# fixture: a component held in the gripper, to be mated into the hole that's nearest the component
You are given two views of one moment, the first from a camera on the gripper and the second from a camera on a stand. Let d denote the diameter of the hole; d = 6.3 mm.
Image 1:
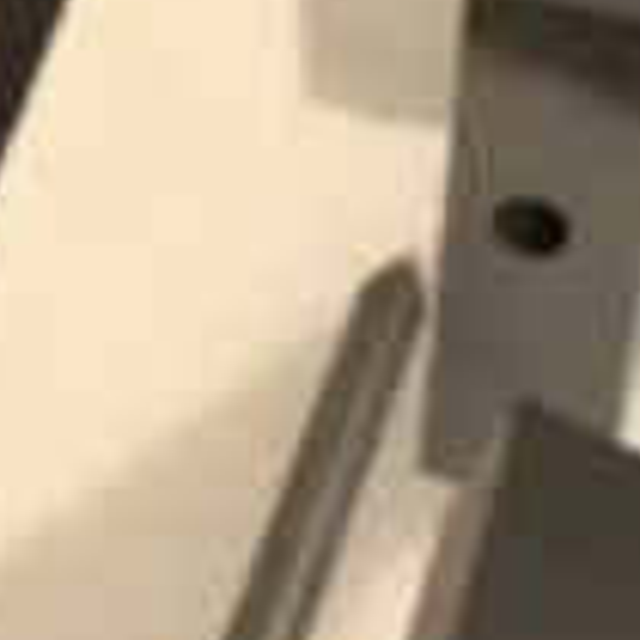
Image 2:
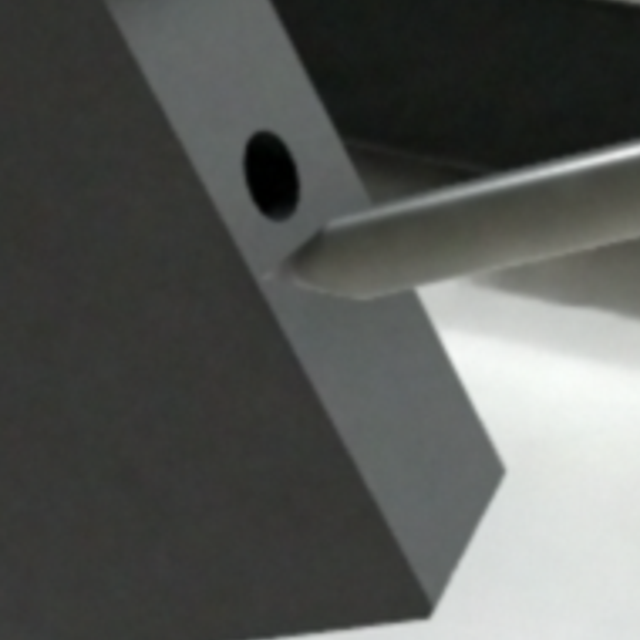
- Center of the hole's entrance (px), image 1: (530, 227)
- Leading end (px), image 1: (413, 245)
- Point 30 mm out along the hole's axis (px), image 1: (443, 503)
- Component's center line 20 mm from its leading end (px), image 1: (347, 416)
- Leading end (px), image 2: (262, 277)
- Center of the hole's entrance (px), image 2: (272, 176)
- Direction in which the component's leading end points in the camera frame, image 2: [-0.87, 0.17, 0.46]
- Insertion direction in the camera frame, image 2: [-0.89, 0.15, 0.44]
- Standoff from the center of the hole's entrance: 2 mm
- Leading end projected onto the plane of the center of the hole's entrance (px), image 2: (237, 283)
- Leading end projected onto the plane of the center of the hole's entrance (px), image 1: (419, 229)

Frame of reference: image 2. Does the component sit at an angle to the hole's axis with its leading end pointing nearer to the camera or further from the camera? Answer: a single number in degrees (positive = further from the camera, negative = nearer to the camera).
1

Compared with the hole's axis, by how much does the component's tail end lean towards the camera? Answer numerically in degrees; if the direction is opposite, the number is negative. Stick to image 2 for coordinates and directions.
1

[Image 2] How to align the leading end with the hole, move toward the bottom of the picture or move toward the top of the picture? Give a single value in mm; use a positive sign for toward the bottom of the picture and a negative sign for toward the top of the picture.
-6

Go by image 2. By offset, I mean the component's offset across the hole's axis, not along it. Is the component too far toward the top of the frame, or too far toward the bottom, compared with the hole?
Too far toward the bottom

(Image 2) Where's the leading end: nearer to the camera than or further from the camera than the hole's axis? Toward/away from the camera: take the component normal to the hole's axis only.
Nearer

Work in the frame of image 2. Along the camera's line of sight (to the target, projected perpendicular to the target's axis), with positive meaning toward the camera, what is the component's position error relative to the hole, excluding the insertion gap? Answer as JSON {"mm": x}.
{"mm": 7}

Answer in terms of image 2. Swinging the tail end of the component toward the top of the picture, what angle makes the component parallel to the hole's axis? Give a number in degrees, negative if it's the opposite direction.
-1

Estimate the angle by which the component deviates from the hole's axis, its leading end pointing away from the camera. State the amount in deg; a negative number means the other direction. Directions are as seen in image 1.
1
